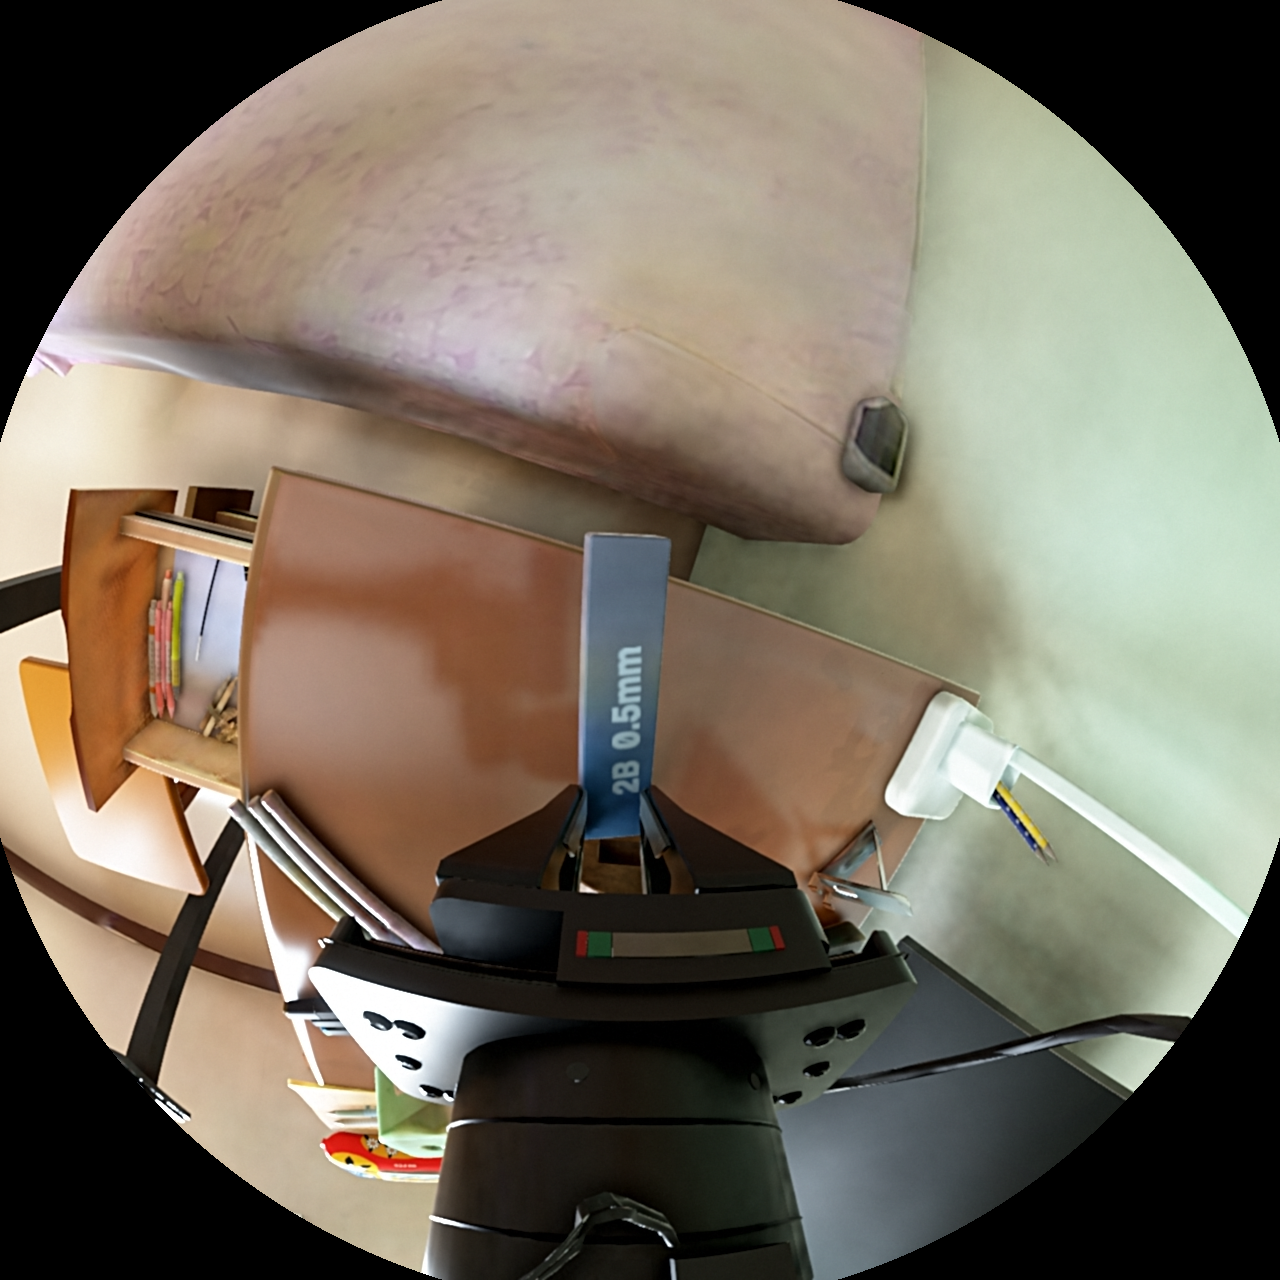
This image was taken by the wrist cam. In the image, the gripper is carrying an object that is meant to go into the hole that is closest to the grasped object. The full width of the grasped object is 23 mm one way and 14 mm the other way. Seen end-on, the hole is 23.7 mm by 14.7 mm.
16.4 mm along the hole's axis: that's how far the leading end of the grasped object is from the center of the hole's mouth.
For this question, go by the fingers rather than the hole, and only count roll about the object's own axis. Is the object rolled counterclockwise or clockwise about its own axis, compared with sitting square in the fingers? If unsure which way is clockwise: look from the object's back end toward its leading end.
Counterclockwise
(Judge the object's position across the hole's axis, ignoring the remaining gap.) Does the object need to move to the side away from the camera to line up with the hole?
Yes
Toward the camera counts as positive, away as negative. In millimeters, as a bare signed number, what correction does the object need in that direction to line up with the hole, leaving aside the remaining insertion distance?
-4.3
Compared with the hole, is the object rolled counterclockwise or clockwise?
Counterclockwise
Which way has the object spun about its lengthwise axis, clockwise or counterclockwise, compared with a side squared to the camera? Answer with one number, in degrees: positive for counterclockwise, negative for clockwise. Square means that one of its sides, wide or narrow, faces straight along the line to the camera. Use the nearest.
11
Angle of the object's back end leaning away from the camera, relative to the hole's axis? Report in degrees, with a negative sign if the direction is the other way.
-1
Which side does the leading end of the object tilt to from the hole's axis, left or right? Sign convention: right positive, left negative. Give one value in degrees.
1
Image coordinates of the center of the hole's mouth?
(628, 852)
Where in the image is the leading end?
(611, 826)
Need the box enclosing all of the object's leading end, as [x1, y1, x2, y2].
[578, 812, 647, 840]
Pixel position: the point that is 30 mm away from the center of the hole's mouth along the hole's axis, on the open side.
(633, 790)
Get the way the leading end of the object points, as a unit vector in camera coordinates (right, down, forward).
[-0.06, 0.96, 0.27]
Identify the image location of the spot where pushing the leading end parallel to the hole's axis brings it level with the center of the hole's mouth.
(609, 858)
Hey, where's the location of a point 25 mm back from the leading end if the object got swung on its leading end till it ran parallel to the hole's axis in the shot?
(615, 768)
